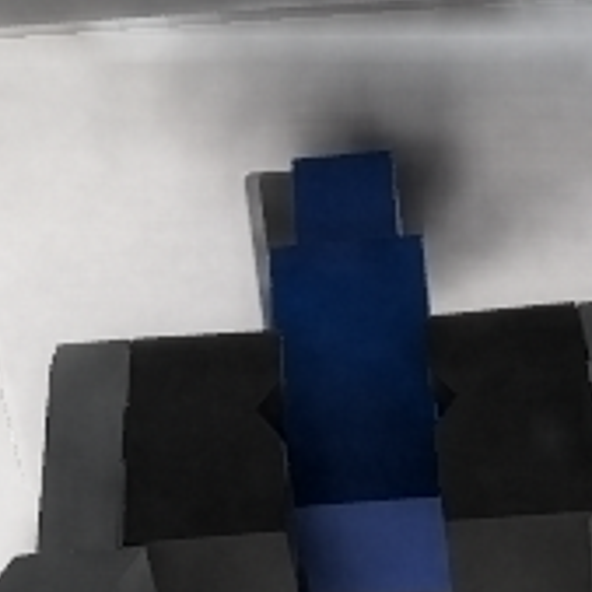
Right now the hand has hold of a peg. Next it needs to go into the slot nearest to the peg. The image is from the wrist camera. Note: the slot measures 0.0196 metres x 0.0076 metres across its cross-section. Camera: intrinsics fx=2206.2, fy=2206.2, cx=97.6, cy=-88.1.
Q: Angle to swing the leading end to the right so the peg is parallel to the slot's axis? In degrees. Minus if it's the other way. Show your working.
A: Leading end at [355, 248]
20 mm back along its center line: [370, 482]
If it were straight, that would be at [367, 481]
The difference has a component of 2.9 px to the right
At about 16.02 px/mm, that's 2.9 / 16.02 = 0.2 mm
Its back end leans asin(0.2 / 20) = 1° that way, so its leading end points to the left
So: 1

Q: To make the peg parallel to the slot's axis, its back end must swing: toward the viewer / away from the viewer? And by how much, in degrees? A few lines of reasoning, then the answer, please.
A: If it were straight, the peg would be seen about 46° from end-on
It's seen about 47° from end-on
Its back end leans 47 - 46 = 1° away from the viewer, so its leading end points toward the viewer
So: 1° toward

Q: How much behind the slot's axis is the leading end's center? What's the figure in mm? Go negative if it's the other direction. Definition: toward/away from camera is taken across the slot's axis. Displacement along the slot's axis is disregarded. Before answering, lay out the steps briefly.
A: Leading end at [355, 248], slot at [309, 268]
Gap along the axis ≈ 2.7 mm
Pushed straight in, it lands at [353, 221]
Its miss has a component of 46.0 px toward the viewer
Scale that way ≈ 9.81 px/mm
Offset = 46.0 / 9.81 = 4.7 mm
So: -4.7

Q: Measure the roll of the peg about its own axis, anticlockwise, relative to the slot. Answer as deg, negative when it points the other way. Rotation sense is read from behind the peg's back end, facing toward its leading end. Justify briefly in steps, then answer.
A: Across its leading end, its midline runs from [307, 253] to [403, 244]
Matched to the slot, that would run from [307, 252] to [403, 245]
So it's rolled about 2° anticlockwise
So: 2

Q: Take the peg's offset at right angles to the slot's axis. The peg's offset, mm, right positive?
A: 3.3 mm
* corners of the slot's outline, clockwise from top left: [243, 174], [352, 167], [370, 356], [269, 361]
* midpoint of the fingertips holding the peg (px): [361, 366]
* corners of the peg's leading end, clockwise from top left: [291, 159], [391, 149], [414, 333], [322, 340]
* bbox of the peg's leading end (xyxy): [291, 149, 414, 340]
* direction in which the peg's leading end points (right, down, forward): [0.04, -0.61, 0.79]
